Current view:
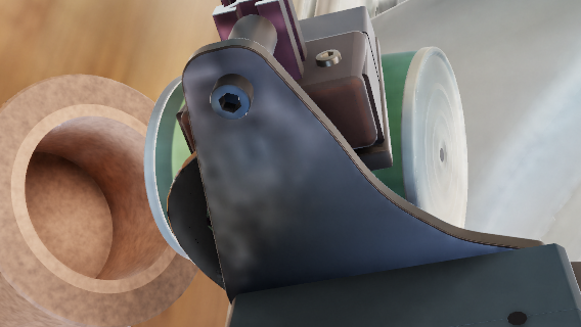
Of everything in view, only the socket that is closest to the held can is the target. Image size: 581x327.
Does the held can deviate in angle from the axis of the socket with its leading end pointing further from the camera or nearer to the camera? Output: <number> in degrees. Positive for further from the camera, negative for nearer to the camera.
-14

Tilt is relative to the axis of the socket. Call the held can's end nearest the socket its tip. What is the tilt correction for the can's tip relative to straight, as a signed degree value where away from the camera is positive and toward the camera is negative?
+14°

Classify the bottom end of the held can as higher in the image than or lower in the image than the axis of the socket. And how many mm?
Lower, 2.8 mm
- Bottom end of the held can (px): [200, 166]
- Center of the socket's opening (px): [106, 195]
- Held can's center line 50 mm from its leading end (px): [408, 155]
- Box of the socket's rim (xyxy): [25, 115, 176, 279]
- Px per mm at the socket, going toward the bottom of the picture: 3.8

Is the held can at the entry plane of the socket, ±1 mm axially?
No
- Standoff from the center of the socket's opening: 40.0 mm
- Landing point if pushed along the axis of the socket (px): [108, 206]
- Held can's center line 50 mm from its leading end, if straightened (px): [361, 95]
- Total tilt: 23°
